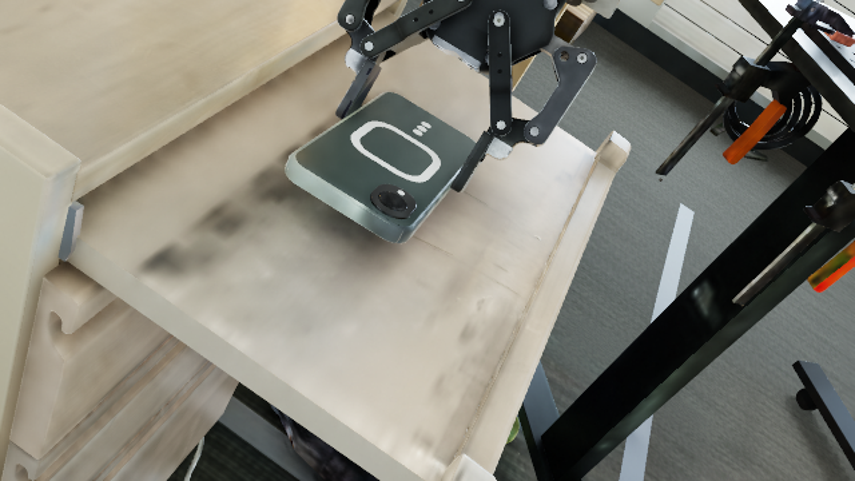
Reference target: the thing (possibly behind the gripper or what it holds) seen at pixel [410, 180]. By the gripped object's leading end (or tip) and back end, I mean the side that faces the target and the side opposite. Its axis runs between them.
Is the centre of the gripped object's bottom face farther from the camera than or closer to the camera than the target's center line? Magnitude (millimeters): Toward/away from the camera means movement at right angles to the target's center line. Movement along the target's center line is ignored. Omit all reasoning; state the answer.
18.9 mm closer

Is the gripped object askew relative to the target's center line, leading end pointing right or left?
right

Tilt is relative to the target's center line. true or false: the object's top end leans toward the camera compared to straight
false

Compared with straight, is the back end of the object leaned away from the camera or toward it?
Away from the camera

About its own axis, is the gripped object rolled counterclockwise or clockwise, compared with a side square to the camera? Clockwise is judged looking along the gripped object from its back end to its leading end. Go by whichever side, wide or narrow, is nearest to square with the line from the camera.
clockwise

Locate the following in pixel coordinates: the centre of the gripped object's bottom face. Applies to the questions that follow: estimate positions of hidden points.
[390, 164]

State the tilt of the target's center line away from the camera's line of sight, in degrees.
55

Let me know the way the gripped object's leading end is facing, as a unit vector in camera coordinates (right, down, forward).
[-0.42, 0.74, 0.52]

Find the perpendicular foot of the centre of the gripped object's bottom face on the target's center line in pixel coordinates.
[421, 162]

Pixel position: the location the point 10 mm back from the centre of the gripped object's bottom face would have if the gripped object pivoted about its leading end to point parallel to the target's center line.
[397, 152]

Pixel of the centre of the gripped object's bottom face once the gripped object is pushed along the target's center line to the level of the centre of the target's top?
[379, 183]
